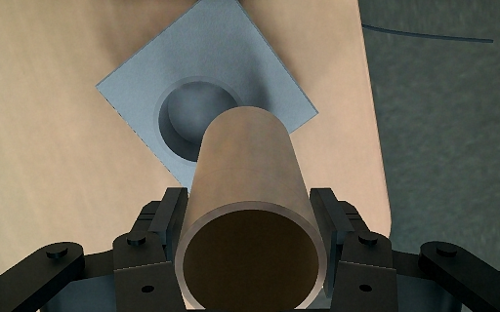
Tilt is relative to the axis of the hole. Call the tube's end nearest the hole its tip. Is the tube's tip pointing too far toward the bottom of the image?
No
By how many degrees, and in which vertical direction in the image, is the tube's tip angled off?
4° up
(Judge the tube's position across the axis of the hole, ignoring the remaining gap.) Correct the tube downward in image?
No
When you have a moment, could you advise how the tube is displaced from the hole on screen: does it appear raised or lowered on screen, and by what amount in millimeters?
Lowered, 7 mm
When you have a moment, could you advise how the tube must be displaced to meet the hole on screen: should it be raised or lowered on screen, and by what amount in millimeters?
Raised, 7 mm
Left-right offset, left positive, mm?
-25 mm
